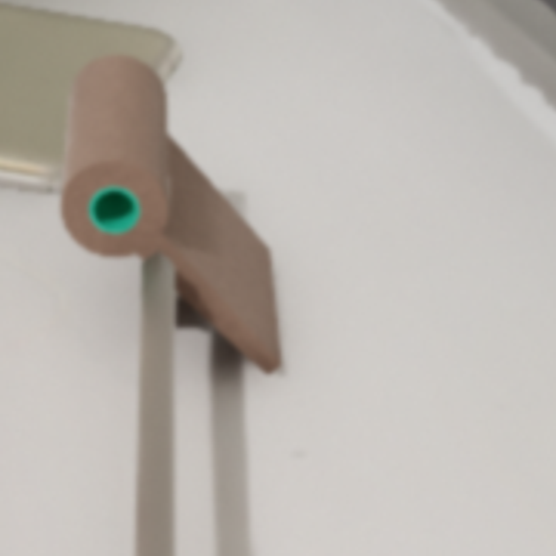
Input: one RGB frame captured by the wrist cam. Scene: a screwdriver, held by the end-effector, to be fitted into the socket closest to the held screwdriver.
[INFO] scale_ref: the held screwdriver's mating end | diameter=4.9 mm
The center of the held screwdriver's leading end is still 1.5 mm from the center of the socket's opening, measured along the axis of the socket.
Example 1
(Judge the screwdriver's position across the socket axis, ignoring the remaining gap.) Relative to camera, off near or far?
Far
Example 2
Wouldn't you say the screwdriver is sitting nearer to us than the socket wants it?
No
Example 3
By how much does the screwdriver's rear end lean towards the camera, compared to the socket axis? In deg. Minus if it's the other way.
0
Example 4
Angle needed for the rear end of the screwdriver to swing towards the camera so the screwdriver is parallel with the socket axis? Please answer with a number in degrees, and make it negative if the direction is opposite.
0
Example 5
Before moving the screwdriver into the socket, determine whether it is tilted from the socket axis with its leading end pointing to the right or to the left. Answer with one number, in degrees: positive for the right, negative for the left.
0
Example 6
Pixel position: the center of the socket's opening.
(114, 210)
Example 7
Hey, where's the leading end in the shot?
(158, 252)
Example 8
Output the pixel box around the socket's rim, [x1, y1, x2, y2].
[93, 190, 135, 229]
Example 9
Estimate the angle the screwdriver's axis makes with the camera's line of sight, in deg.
28 degrees
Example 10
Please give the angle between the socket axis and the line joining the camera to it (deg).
27 degrees
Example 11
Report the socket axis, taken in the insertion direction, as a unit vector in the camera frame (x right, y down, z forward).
[-0.06, -0.63, 0.77]
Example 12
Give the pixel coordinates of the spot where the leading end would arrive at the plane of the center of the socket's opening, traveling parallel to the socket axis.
(158, 247)
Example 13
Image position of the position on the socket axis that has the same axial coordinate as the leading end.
(114, 214)
